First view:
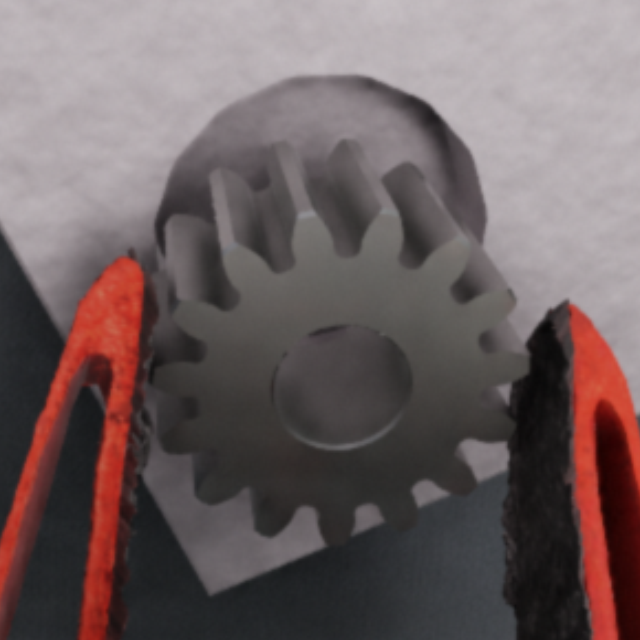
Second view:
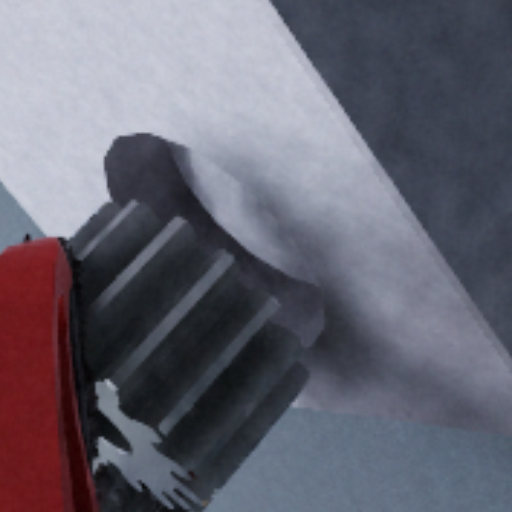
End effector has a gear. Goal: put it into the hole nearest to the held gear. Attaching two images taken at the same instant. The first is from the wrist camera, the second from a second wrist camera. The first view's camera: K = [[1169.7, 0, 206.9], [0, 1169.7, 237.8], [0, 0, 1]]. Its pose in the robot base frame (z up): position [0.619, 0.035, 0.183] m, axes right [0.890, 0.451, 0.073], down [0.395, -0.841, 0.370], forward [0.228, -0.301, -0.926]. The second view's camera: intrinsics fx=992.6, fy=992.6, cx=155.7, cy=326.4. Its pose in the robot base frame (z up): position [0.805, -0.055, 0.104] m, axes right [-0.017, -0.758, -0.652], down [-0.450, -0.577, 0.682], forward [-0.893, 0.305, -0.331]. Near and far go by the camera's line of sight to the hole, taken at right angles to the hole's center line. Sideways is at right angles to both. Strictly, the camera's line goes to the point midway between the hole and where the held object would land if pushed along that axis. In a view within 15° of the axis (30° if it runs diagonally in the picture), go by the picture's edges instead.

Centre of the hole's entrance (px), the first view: (321, 237)
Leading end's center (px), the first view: (310, 292)
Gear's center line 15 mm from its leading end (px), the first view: (327, 345)
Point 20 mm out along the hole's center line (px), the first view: (349, 299)
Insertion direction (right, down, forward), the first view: [-0.07, -0.37, 0.93]
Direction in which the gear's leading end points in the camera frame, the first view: [-0.05, -0.38, 0.92]
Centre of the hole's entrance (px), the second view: (209, 247)
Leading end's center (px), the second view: (200, 301)
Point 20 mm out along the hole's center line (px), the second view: (126, 332)
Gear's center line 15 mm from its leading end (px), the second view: (138, 369)
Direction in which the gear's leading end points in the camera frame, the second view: [0.64, -0.70, 0.32]
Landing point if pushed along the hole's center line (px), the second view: (233, 266)
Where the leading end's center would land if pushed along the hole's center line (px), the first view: (301, 267)

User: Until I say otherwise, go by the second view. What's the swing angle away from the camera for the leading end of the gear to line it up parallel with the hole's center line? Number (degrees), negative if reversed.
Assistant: 1

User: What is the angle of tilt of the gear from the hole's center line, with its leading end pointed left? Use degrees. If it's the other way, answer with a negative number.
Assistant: 1

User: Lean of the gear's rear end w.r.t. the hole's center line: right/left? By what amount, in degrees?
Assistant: 1° right

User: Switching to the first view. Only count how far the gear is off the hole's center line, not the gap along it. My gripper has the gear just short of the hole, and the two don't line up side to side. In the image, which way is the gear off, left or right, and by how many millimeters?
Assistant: Left, 4 mm
